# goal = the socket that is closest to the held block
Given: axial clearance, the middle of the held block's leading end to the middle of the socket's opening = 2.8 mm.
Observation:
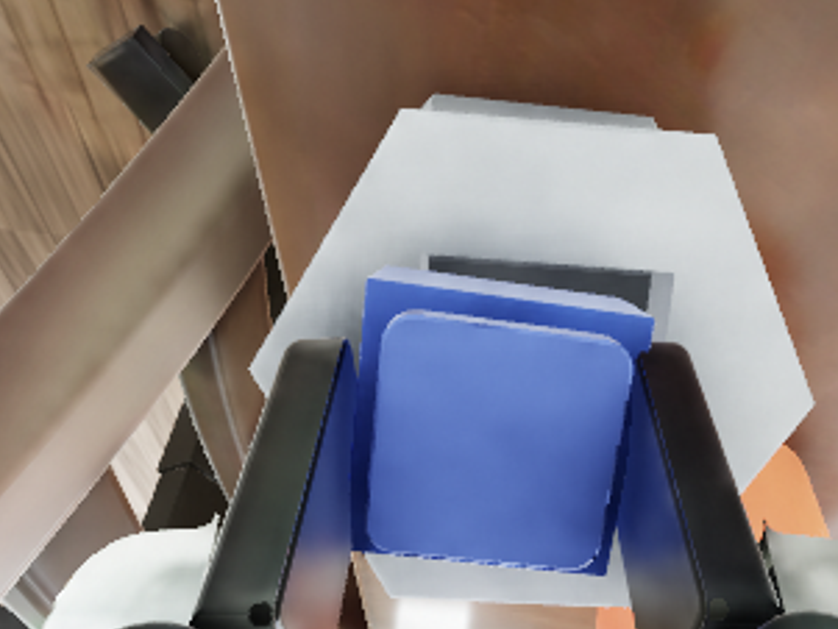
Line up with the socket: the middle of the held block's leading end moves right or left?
Right

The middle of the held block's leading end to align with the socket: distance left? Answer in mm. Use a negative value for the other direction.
-6.8

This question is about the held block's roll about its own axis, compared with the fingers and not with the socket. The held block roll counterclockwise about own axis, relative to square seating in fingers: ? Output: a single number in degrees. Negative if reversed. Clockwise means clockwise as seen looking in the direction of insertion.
-6.3

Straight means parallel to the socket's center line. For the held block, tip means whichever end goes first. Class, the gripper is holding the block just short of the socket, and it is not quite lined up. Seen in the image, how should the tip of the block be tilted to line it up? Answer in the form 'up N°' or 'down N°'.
up 1.8°

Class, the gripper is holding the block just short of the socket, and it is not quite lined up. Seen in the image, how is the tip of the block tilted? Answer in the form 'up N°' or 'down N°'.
down 1.8°

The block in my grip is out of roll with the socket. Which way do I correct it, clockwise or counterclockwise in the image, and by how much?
Counterclockwise, by 4.0°.

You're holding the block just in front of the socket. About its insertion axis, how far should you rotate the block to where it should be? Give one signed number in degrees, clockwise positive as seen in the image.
-4.0°
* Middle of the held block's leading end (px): (490, 397)
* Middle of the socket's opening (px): (538, 388)
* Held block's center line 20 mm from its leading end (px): (495, 439)
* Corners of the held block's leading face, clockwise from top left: (385, 264), (622, 298), (583, 516), (364, 492)
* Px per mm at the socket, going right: 7.1
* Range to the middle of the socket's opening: 10.5 cm
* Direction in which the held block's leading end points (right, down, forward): [-0.07, -0.28, 0.96]
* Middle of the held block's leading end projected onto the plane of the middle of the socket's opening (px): (490, 392)
